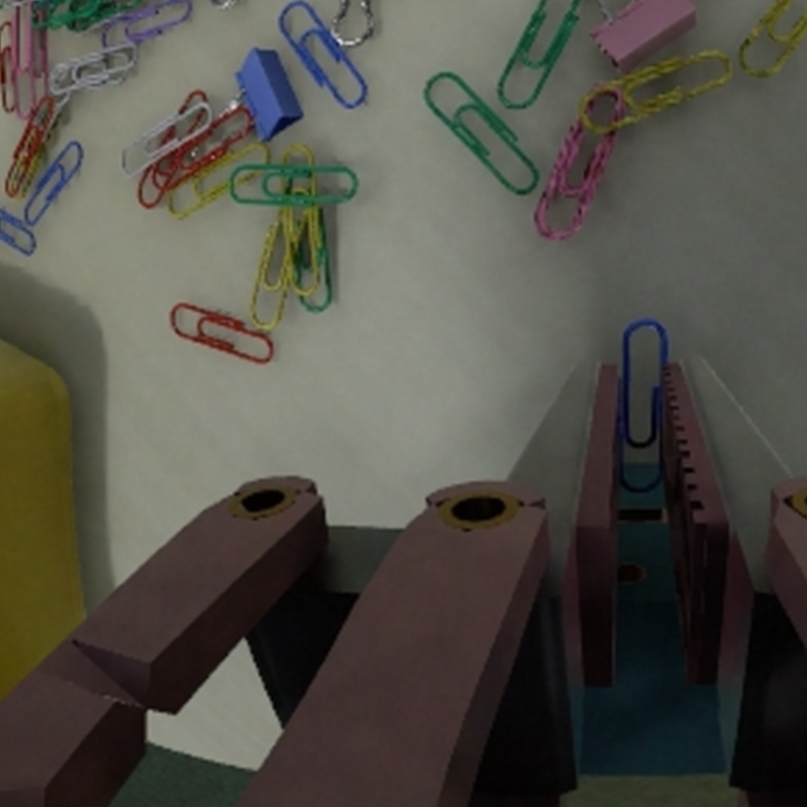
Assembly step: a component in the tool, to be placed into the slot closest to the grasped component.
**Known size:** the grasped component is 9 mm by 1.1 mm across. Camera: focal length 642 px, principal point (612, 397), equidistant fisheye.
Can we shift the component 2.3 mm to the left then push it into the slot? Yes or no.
No. Swing the component's rear end 10° away from the viewer, pivoting on its leading end. Twist it 9° clockwise, as seen from its rear end. Then make that move, and slide it straight in.
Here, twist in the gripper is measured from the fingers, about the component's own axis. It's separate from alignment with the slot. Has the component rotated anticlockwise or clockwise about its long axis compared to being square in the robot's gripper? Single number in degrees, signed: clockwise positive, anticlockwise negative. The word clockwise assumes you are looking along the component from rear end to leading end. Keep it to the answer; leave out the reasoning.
-8
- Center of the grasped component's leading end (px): (641, 492)
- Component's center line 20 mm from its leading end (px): (640, 395)
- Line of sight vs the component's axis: 56°
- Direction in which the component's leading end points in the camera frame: [0.02, 0.90, 0.44]
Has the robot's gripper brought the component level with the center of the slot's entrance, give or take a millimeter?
No
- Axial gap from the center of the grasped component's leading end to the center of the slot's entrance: 4.6 mm
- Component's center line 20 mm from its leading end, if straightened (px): (641, 388)
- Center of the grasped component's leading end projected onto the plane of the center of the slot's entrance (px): (641, 515)
